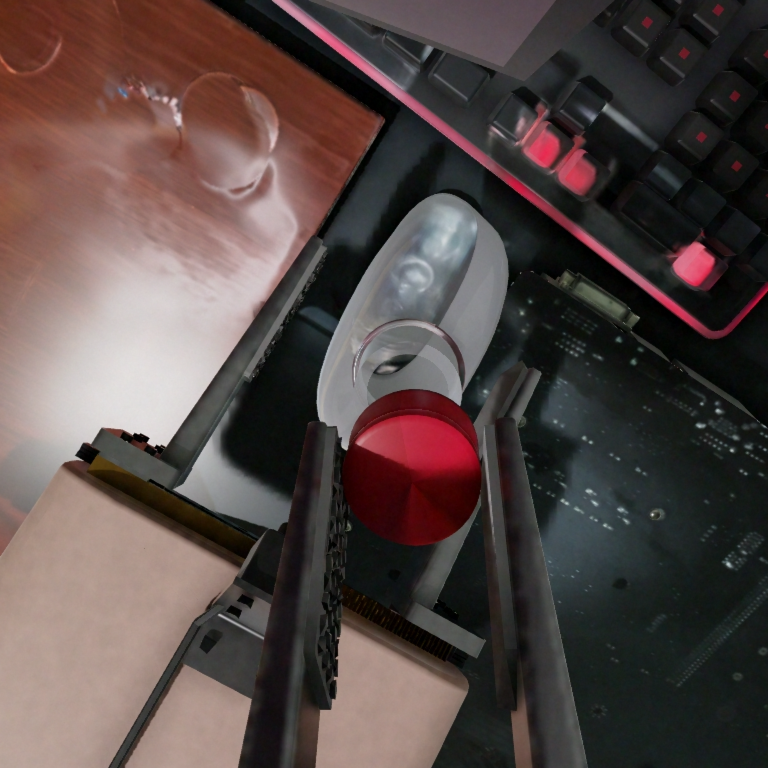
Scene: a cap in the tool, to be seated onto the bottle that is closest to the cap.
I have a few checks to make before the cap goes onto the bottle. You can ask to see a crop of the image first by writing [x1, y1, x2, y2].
[190, 220, 570, 600]
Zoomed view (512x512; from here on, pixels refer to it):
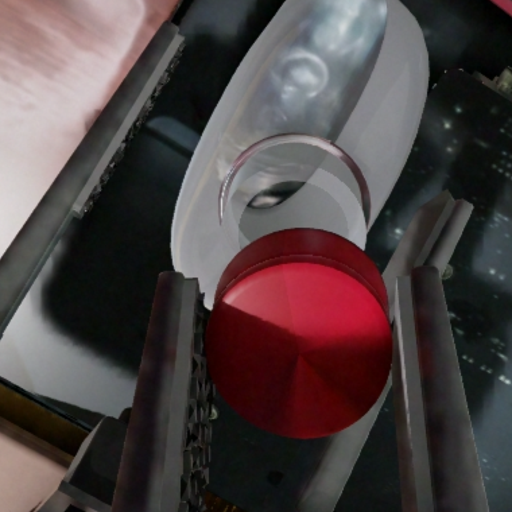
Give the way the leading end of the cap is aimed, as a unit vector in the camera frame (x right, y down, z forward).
[0.06, -0.27, 0.96]
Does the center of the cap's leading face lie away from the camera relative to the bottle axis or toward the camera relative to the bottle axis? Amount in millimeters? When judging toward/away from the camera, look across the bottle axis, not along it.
12.9 mm away
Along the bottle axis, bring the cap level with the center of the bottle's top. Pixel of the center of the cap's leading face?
(302, 305)
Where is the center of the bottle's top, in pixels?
(293, 234)
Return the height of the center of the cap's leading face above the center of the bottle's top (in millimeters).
3.3
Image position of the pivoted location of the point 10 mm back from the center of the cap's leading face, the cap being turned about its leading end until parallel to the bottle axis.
(301, 334)
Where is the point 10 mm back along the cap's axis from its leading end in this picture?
(300, 334)
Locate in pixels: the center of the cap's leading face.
(302, 312)
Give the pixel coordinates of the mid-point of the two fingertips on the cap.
(299, 322)
